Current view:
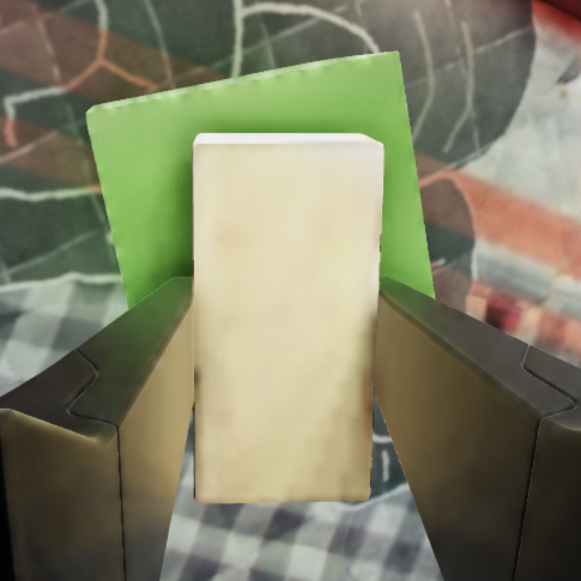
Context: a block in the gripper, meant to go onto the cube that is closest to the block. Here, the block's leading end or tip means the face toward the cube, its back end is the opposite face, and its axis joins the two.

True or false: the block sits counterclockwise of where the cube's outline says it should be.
False.

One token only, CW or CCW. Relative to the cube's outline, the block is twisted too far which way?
CW

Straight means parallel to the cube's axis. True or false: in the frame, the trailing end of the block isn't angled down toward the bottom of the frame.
False

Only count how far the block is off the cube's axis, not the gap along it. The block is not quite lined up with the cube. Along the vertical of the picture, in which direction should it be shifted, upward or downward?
Upward

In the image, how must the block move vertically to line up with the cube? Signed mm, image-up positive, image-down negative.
+11 mm

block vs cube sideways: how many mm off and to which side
2 mm, left

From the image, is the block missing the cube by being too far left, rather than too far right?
Yes

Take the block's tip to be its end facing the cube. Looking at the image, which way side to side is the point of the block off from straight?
Right
